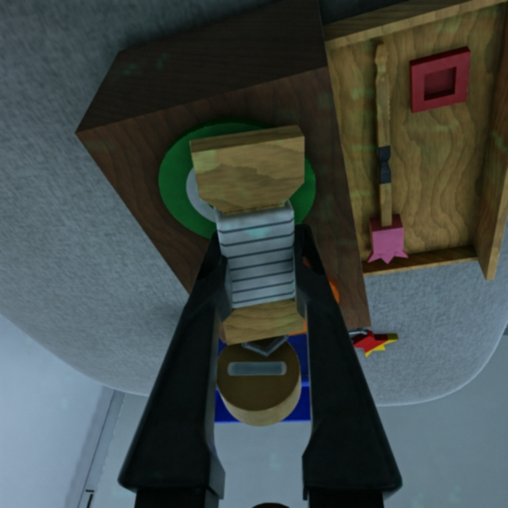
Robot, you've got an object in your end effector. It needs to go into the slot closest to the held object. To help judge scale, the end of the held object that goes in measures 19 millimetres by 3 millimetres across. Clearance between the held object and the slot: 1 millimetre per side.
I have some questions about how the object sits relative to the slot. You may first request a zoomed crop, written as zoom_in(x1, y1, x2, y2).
zoom_in(160, 200, 380, 420)
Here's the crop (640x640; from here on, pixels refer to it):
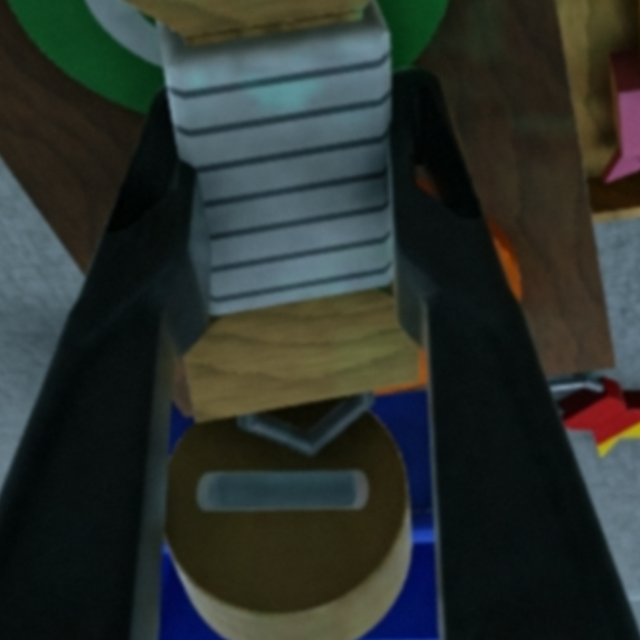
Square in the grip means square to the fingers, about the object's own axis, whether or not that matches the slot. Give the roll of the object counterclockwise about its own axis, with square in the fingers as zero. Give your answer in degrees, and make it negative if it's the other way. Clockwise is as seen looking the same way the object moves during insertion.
11
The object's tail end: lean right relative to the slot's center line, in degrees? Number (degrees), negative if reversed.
4
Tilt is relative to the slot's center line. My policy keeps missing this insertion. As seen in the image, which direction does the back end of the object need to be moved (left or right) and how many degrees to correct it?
Left, 4 degrees
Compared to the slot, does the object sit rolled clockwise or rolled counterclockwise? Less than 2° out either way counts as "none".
Counterclockwise
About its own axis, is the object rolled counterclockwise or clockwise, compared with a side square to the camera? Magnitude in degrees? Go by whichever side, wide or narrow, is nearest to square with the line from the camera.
6° counterclockwise
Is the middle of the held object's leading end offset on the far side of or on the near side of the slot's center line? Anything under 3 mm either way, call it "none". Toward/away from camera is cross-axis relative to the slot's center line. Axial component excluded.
Far side
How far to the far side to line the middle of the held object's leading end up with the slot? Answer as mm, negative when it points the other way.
-4.3
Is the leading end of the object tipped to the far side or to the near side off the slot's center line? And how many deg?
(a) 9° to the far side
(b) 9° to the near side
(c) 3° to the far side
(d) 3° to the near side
b
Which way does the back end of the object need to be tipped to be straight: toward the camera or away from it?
The back end needs to be tipped toward the camera.
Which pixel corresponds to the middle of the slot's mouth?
(282, 490)
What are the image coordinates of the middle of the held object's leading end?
(310, 450)
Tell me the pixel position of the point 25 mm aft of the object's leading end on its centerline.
(299, 332)
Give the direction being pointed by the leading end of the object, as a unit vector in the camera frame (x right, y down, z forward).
[0.08, 0.76, 0.65]
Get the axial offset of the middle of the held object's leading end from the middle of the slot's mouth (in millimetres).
1.4
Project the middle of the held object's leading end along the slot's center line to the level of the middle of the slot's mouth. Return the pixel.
(310, 455)
